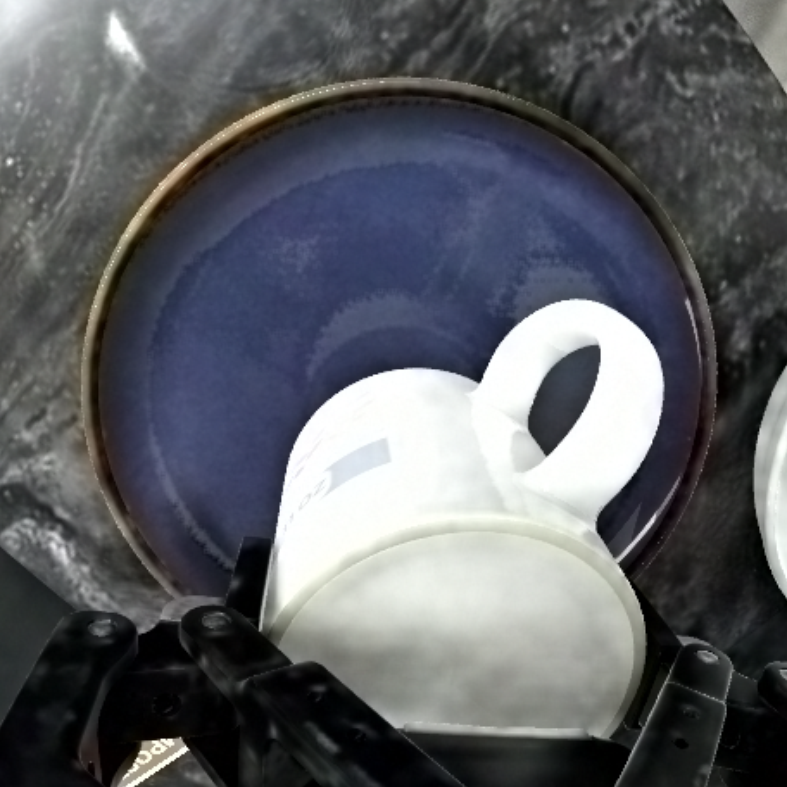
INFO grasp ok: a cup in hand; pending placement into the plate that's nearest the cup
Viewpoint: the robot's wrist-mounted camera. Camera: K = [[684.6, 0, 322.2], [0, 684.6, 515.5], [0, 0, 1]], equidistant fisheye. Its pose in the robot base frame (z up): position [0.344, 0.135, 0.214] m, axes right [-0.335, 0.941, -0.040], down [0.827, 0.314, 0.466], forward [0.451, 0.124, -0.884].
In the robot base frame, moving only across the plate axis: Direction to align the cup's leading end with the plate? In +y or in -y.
-y

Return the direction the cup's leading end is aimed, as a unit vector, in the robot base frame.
[0.01, -0.01, -1.00]

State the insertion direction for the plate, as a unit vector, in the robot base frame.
[0.00, 0.00, -1.00]

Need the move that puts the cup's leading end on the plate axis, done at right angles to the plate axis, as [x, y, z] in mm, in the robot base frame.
[-15.0, -6.7, 0.0]

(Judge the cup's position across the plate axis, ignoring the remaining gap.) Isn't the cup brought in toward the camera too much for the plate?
No

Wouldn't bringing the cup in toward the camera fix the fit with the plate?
Yes

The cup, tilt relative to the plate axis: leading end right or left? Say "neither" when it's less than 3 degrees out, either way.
neither

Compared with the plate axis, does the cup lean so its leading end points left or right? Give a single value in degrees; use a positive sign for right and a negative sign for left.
-1

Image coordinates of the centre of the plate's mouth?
(408, 427)

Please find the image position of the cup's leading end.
(413, 491)

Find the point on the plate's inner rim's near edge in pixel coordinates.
(333, 96)

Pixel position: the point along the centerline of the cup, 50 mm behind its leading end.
(432, 576)

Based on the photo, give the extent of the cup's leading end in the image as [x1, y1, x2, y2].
[285, 368, 537, 596]

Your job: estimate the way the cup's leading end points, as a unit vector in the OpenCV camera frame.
[0.02, -0.46, 0.89]

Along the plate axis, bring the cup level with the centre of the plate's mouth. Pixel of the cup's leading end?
(410, 473)

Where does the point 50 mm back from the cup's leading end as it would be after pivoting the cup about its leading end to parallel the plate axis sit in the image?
(428, 577)

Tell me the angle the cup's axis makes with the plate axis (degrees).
1 degree
